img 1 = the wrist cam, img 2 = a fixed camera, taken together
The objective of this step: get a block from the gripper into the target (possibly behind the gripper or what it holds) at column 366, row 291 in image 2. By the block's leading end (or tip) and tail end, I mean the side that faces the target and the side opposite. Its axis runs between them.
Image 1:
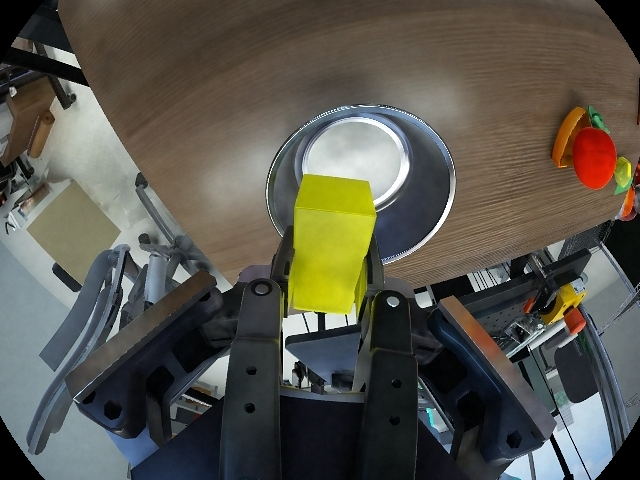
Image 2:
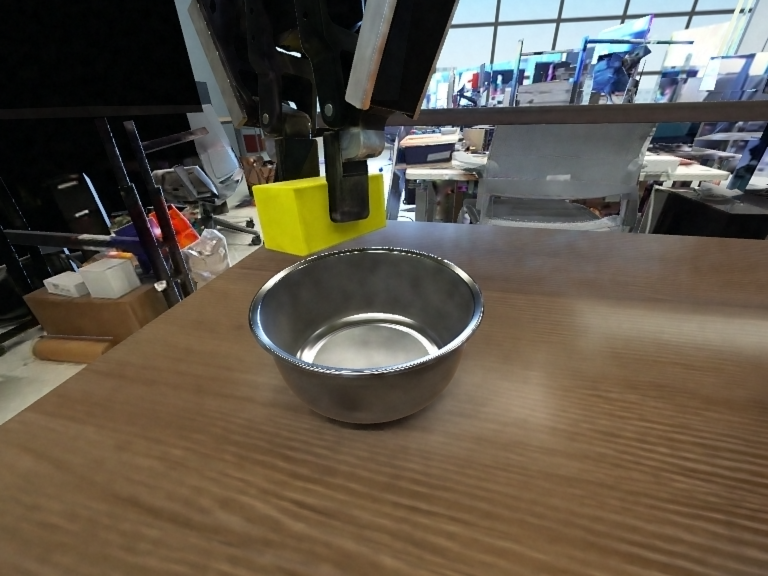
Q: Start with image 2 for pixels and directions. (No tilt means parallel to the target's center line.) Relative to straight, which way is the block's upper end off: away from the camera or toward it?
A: Its upper end is off away from the camera.

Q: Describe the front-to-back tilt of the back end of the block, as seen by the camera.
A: Leaning away from the camera

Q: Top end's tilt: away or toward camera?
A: away

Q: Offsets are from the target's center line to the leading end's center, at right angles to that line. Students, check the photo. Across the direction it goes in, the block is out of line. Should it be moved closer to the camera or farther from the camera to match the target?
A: Closer

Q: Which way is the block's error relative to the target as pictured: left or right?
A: Left
